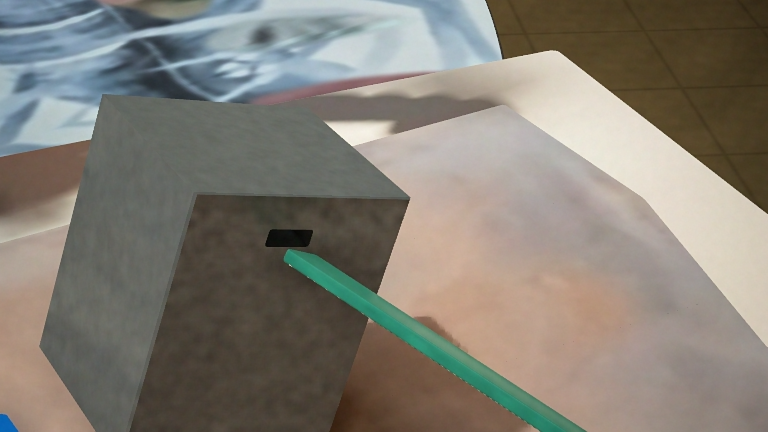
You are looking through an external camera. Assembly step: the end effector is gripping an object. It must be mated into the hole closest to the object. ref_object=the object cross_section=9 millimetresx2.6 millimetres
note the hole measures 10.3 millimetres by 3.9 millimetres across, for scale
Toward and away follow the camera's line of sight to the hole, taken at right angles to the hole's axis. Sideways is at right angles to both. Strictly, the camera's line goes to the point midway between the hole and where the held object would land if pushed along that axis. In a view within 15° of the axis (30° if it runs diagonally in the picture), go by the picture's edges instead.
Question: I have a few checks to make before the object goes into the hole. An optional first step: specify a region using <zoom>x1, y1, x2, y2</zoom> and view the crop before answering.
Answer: <zoom>250, 190, 410, 350</zoom>
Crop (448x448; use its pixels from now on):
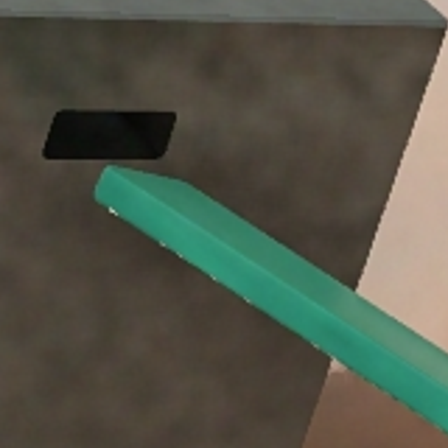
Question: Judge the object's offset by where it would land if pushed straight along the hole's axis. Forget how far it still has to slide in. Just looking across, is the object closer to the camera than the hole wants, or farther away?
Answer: farther away
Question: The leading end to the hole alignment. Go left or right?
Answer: Right
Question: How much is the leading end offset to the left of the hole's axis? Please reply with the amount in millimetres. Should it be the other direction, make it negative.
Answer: 1.3
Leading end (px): [132, 185]
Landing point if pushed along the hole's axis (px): [105, 157]
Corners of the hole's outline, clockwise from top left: [55, 110], [179, 111], [163, 159], [40, 159]
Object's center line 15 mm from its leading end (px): [285, 285]
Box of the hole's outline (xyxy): [40, 110, 179, 159]
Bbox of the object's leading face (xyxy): [84, 161, 178, 208]
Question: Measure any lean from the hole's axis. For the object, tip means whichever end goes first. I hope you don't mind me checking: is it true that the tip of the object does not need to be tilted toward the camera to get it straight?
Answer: Yes
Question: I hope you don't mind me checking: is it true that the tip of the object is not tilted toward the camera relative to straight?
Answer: No
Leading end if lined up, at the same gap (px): [136, 162]
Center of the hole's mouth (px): [110, 135]
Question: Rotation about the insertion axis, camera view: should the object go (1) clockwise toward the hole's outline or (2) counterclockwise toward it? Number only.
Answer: 2
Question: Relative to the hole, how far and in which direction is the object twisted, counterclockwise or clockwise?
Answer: It's twisted 15° clockwise.
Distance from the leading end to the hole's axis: 1.8 mm
